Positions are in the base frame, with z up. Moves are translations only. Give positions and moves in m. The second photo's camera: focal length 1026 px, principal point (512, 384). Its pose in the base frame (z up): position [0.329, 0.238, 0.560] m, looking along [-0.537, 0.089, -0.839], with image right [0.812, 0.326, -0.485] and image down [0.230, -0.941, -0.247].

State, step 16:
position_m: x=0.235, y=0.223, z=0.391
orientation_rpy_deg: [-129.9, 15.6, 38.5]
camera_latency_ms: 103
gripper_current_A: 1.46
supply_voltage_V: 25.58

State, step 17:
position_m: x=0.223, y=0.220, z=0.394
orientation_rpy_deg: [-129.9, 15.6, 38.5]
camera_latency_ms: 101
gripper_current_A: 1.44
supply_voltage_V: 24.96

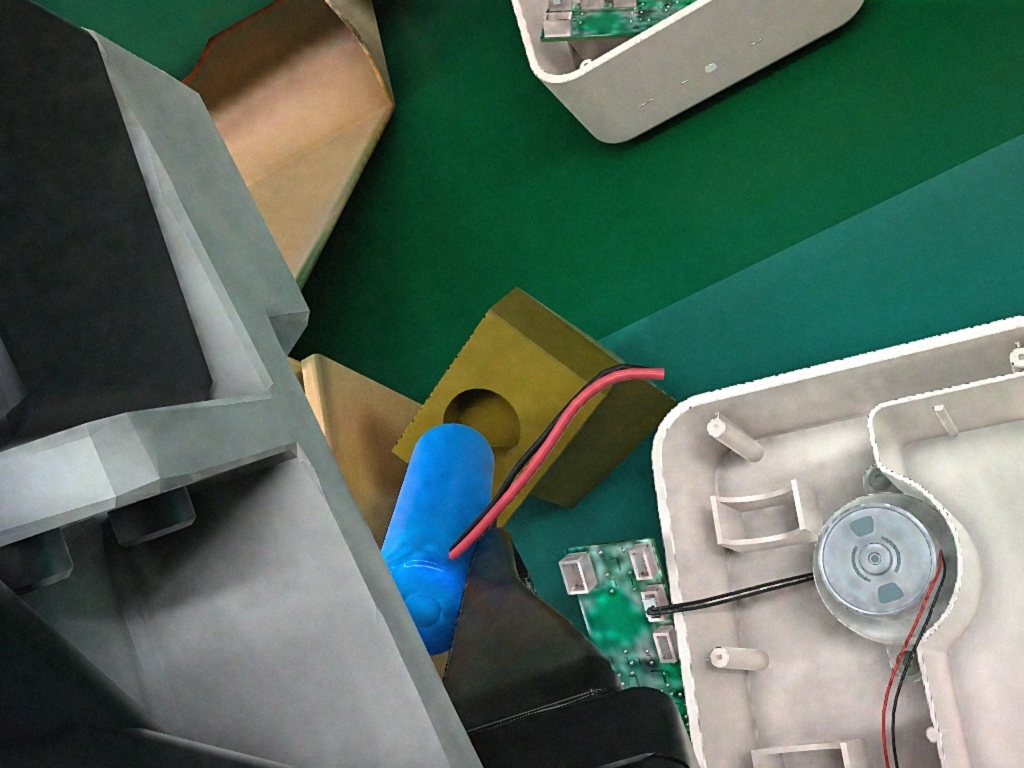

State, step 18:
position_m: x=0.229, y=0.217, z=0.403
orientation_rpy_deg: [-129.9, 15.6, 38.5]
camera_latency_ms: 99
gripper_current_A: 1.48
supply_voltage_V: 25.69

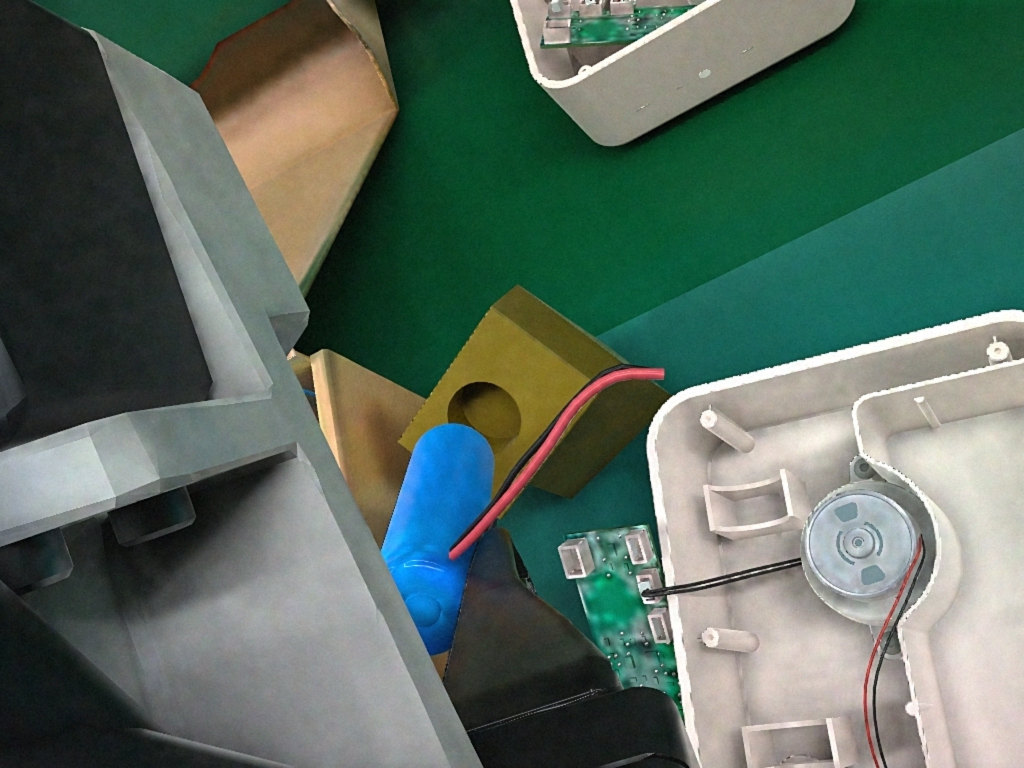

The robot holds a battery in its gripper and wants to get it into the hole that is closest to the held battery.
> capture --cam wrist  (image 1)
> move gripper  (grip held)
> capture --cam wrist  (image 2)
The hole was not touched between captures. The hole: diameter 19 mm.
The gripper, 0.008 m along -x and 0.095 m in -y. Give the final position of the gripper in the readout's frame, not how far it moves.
x=0.221, y=0.122, z=0.403
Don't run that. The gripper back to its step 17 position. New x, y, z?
x=0.223, y=0.220, z=0.394
